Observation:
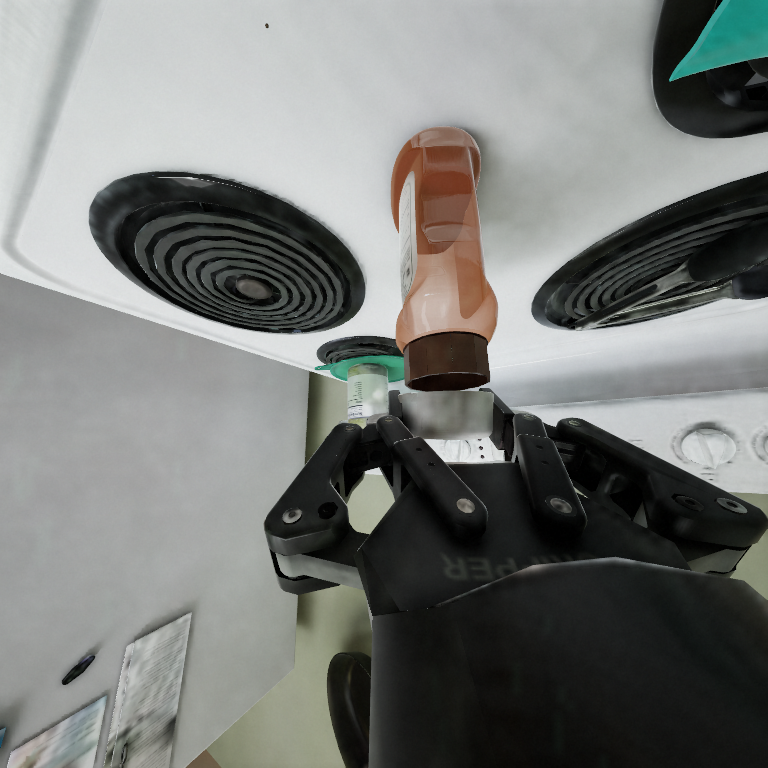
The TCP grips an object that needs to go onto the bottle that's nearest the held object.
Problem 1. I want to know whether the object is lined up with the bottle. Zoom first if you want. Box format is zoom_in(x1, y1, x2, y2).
zoom_in(400, 340, 550, 490)
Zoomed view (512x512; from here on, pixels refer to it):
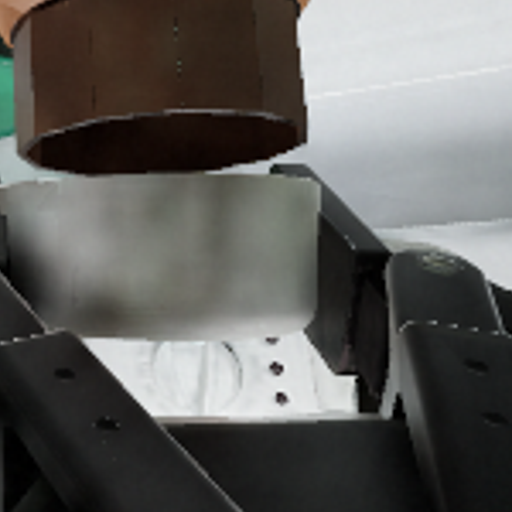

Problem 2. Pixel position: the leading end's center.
(149, 186)

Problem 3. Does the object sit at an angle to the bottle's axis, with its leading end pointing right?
Yes

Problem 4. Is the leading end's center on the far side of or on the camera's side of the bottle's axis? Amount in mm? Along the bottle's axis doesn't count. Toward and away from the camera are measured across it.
Unclear from this view: probably between 0.0 mm and 11.0 mm to the far side. I'd look again from closer, or from another side.

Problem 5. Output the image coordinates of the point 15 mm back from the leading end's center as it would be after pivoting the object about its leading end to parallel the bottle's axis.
(155, 274)

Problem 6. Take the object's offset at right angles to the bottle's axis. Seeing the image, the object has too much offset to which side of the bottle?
The left

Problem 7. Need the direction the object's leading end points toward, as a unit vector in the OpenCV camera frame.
[0.00, -0.99, 0.12]

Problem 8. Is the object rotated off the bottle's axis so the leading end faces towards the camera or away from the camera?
Towards

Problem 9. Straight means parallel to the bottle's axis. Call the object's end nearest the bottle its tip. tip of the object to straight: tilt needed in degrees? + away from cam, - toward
+7°

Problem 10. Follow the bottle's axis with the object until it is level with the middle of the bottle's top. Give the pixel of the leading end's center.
(147, 157)

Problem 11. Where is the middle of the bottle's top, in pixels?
(159, 149)

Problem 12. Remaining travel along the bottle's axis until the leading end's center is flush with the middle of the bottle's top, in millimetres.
5.2 mm

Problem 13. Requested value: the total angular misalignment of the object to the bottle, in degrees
7
